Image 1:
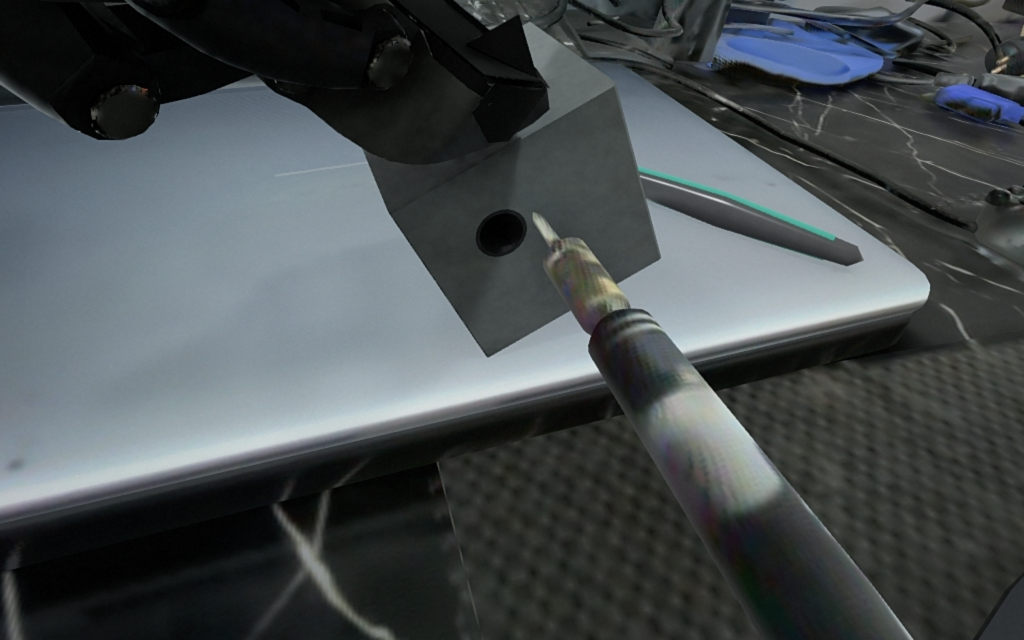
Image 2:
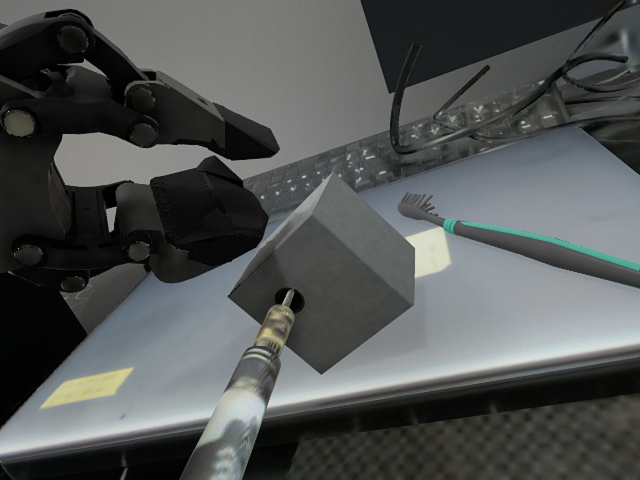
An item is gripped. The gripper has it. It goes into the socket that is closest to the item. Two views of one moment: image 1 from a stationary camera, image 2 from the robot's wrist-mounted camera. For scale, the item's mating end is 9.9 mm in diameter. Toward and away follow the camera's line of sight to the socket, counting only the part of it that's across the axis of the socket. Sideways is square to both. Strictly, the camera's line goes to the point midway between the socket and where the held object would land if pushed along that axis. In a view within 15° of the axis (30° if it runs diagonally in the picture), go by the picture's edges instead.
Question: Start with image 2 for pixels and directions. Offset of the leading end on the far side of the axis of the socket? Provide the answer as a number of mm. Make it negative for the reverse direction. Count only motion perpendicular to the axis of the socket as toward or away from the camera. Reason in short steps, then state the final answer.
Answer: Image 2: leading end at [293, 288], socket at [289, 300]
Image 1: leading end at [532, 211], socket at [501, 233]
Let g be the gap along the axis, d the offset away from image 2's camera, and s the offset to the right in image 2
s ≈ -0.8 mm
In image 2 it looks -5.2 mm out along the axis: 0.59 g + 0.81 d = -5.2
In image 1 it looks 8.7 mm across the axis (right is positive): -0.96 d + 0.27 s = 8.7
Solving: g = 3.9 mm, d = -9.3 mm
So: -9.3

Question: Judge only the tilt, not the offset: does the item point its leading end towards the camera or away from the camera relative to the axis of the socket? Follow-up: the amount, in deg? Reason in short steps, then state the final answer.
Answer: If it were straight, the item would be seen about 34° from end-on
It's seen about 36° from end-on
Its back end leans 36 - 34 = 2° away from the camera, so its leading end points towards the camera
So: towards, 2°
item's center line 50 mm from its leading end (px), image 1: [637, 359]
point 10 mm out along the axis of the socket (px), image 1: [516, 256]
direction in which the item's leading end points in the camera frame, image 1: [-0.33, -0.63, 0.70]
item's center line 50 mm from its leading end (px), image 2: [256, 374]
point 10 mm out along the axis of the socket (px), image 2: [283, 314]
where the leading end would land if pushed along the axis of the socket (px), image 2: [295, 283]
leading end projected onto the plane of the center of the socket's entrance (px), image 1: [526, 203]
